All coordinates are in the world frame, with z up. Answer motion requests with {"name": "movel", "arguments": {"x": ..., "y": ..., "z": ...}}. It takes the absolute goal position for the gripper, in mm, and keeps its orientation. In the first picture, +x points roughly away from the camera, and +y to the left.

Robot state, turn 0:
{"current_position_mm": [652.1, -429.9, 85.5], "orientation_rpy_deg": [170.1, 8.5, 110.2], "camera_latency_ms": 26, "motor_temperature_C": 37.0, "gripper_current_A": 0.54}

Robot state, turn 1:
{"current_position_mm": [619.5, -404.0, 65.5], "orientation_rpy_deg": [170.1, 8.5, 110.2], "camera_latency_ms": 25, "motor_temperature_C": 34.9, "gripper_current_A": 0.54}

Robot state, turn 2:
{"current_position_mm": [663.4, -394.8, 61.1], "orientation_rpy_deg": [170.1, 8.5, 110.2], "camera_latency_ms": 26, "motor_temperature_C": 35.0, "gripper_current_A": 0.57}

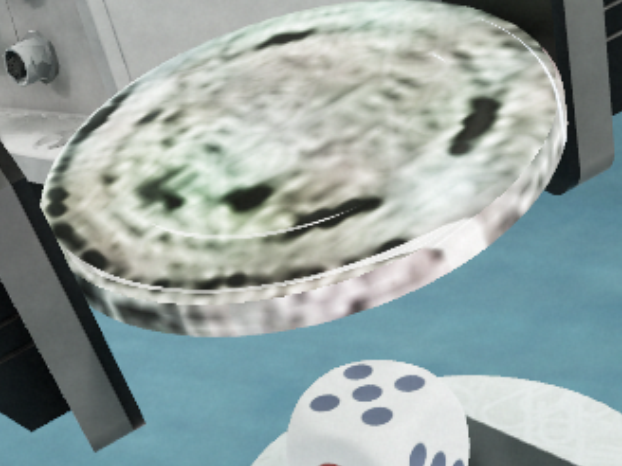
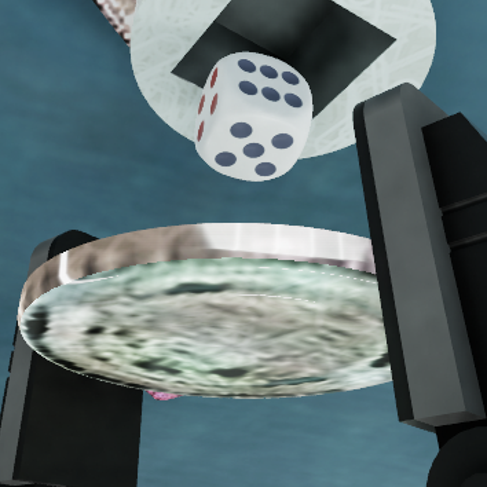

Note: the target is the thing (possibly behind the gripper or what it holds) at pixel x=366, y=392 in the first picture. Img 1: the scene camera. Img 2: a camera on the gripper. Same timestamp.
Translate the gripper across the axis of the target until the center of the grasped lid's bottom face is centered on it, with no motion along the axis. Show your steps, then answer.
Now at [663.4, -394.8, 61.1]
Move by [-1.4, -3.2, 0.0]
x: 663.4 - 1.4 = 662.0
y: -394.8 - 3.2 = -398.0
z: 61.1 + 0.0 = 61.1
Answer: {"name": "movel", "arguments": {"x": 662.0, "y": -398.0, "z": 61.1}}
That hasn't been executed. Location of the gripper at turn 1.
[619.5, -404.0, 65.5]
